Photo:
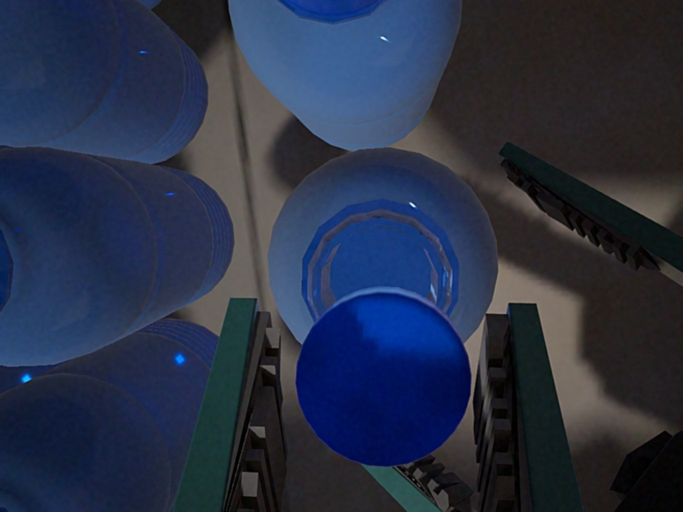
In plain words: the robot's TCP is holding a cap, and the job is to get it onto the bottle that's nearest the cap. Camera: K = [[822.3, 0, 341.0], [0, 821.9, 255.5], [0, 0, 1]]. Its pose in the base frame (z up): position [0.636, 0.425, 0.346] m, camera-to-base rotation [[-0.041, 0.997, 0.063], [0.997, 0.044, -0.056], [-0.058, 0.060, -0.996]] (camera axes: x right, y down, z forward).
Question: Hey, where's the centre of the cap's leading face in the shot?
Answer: (383, 369)
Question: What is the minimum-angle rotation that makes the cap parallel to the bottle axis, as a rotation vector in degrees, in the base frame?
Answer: [0, 4, 0]
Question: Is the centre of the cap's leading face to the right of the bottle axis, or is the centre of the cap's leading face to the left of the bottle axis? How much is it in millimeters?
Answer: Right, 1 mm
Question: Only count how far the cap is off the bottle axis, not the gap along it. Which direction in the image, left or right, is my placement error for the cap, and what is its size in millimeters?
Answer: Right, 1 mm
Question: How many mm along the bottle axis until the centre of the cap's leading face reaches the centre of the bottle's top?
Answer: Unclear from nearly end-on: probably 0 to 7 mm. A side view would settle it.
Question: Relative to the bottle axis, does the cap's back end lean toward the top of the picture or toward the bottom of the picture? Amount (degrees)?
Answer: Up, 3.8°
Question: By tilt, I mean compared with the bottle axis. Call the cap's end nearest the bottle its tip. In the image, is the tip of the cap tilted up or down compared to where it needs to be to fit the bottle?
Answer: down
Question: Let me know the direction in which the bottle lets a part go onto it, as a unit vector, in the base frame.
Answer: [0.00, 0.00, -1.00]
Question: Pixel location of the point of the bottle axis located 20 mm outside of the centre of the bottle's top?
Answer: (377, 299)
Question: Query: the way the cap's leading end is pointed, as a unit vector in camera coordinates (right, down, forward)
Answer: [0.06, 0.01, 1.00]
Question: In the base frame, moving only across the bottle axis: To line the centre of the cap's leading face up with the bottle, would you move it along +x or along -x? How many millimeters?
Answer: -x, 14 mm
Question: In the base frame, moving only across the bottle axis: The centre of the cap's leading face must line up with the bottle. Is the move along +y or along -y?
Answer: -y
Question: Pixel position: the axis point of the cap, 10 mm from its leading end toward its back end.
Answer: (383, 377)
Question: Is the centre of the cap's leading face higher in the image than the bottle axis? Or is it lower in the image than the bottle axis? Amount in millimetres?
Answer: Lower, 14 mm
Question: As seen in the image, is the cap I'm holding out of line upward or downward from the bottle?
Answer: downward
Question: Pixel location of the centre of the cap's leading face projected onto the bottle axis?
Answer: (378, 288)
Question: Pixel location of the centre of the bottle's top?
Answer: (379, 286)
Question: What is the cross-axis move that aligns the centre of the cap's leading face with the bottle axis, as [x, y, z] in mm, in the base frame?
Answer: [-14.3, -1.5, 0.0]
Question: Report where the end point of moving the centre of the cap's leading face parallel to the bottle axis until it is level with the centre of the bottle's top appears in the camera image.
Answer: (383, 366)
